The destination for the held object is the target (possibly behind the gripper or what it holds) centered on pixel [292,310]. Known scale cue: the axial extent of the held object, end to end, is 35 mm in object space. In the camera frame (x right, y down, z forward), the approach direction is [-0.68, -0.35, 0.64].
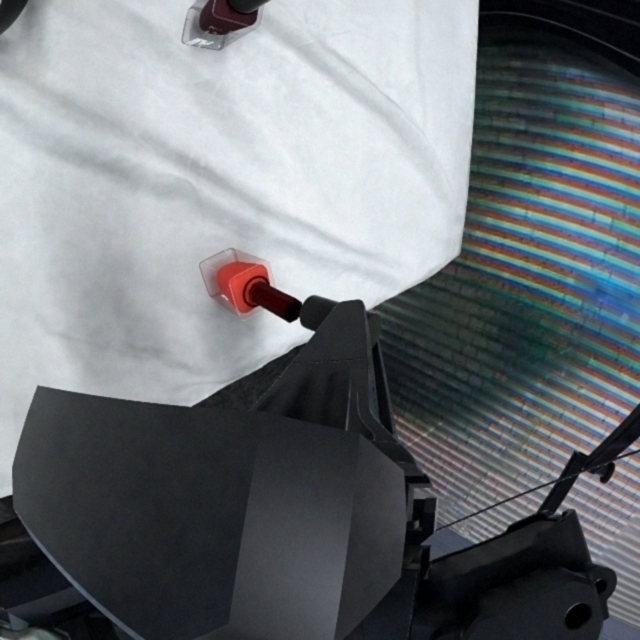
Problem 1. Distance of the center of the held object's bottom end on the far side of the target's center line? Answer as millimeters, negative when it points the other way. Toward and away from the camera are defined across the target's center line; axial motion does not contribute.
5.0
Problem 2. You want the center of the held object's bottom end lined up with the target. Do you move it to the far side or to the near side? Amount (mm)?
5.0 mm to the near side
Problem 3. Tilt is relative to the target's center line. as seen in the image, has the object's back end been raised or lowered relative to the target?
it's been raised.
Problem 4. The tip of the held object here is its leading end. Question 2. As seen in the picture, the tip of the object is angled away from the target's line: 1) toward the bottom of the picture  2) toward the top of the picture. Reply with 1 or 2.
1
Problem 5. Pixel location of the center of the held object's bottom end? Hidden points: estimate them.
(311, 311)
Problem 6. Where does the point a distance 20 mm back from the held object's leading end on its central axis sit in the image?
(344, 323)
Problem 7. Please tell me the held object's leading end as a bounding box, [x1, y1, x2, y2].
[298, 294, 322, 328]
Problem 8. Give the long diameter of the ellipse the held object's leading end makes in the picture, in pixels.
35
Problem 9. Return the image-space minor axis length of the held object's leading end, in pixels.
22
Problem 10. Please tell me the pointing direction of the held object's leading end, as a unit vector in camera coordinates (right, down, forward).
[-0.76, -0.27, 0.59]
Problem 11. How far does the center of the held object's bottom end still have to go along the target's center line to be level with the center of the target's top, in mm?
6.3 mm
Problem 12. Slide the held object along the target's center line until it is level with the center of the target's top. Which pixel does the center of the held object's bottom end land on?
(302, 307)
